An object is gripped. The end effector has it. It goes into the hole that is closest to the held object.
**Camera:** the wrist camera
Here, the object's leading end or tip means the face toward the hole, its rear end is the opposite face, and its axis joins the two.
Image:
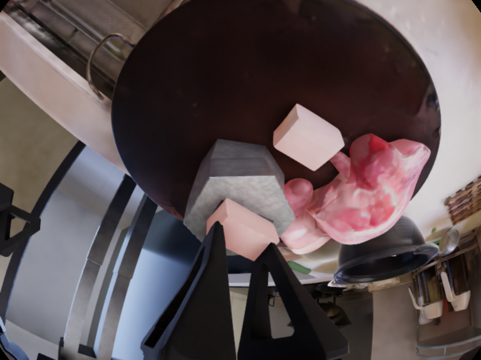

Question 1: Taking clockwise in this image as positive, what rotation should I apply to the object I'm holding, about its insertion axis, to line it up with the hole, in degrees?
-8°
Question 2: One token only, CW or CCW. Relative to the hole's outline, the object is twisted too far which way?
CW
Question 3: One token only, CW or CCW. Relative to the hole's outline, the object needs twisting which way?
CCW
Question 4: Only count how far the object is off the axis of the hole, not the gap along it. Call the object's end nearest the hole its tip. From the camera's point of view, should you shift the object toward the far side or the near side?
The far side
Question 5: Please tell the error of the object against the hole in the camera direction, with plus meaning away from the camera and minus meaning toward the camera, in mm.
-2.5 mm
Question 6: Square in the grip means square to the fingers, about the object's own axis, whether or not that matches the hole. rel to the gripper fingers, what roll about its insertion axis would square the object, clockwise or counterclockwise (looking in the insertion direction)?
counterclockwise
